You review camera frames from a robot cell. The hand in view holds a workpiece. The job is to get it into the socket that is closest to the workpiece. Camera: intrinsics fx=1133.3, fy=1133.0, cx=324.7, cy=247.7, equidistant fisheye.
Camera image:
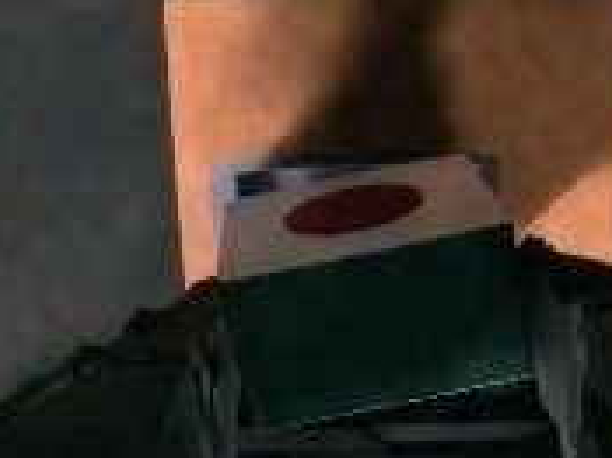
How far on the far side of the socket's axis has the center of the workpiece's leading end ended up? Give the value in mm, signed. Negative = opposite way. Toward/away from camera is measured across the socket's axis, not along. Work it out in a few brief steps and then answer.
Leading end at (357, 240), socket at (356, 232)
Gap along the axis ≈ 2.6 mm
Pushed straight in, it lands at (356, 232)
Its miss has a component of 0.2 px towards the camera
Scale that way ≈ 5.92 px/mm
Offset = 0.2 / 5.92 = 0.0 mm
=> 0.0

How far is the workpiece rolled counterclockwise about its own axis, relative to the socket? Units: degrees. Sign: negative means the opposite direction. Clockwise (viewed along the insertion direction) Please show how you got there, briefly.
Across its leading end, its midline runs from (240, 264) to (474, 216)
Matched to the socket, that would run from (237, 244) to (476, 236)
So it's rolled about 10° counterclockwise
=> 10

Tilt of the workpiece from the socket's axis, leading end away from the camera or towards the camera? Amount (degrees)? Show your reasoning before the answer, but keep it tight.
If it were straight, the workpiece would be seen about 27° from end-on
It's seen about 18° from end-on
Its rear end leans 27 - 18 = 9° towards the camera, so its leading end points away from the camera
=> 9° away

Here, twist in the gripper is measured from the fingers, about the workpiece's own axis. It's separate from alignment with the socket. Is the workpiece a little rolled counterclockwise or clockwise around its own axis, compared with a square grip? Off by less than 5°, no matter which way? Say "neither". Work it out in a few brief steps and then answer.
Across its leading end, its midline runs from (240, 264) to (474, 216)
Square in the fingers, that would run from (238, 250) to (476, 230)
So it's rolled about 7° counterclockwise
=> Counterclockwise

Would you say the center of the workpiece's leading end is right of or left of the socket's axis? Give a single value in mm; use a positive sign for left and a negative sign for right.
-0.1
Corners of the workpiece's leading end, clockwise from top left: (225, 201), (463, 151), (485, 278), (255, 325)
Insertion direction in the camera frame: [-0.04, -0.46, 0.89]
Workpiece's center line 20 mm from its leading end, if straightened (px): (368, 308)
